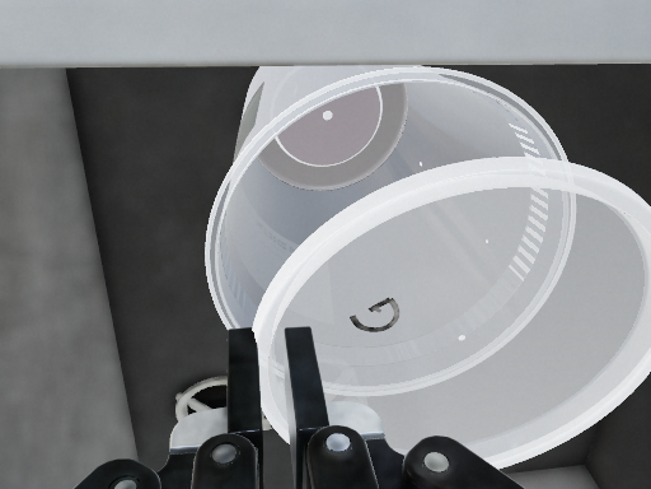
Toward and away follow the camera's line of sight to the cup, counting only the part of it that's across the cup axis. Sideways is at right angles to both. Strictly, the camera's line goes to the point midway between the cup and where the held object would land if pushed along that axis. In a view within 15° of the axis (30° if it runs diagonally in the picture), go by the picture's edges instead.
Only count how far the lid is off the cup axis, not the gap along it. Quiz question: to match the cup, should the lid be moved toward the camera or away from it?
Toward it

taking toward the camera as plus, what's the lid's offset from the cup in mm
-14.7 mm

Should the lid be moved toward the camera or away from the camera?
toward the camera

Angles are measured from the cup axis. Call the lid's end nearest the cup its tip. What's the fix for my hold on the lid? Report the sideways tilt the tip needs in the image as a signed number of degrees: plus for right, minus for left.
-4°

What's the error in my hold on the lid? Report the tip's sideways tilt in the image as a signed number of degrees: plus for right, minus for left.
4°

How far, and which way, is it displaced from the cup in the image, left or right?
6.4 mm right

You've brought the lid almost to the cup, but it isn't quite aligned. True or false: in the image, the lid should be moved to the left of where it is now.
True

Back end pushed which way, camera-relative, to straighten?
Toward the camera.
